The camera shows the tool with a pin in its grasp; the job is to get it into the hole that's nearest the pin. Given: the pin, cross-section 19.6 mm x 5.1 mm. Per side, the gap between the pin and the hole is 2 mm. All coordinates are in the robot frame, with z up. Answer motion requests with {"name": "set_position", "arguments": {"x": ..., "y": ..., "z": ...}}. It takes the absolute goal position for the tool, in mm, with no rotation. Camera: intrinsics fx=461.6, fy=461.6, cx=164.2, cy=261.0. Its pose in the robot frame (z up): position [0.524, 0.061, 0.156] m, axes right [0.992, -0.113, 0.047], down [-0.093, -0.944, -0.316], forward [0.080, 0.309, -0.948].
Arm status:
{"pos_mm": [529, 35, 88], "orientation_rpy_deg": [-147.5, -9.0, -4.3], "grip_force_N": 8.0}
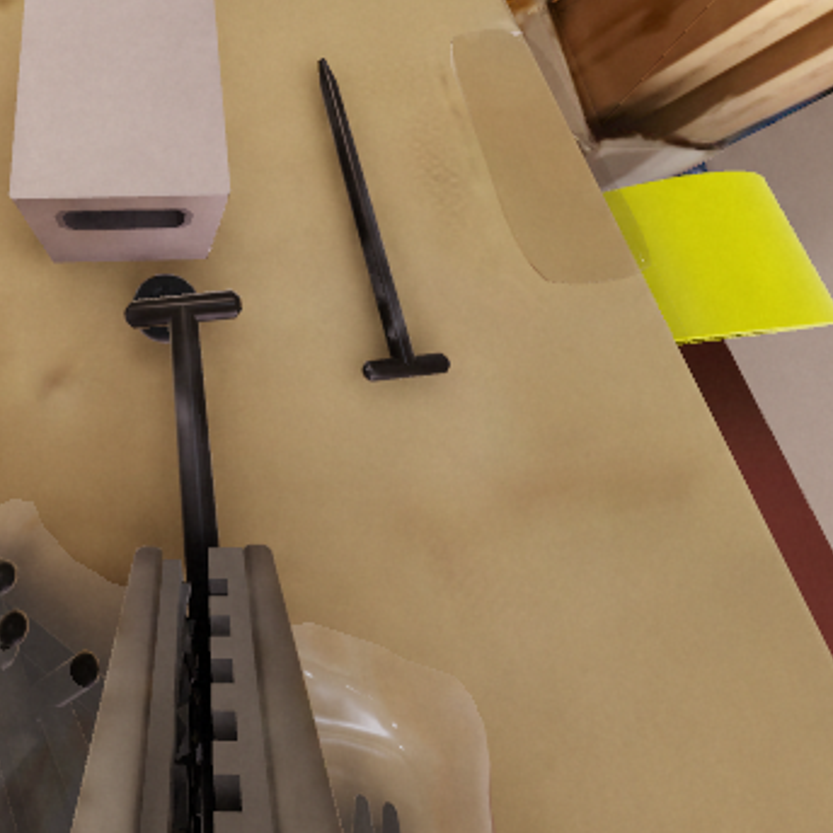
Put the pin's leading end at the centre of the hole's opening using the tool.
{"name": "set_position", "arguments": {"x": 521, "y": 53, "z": 81}}
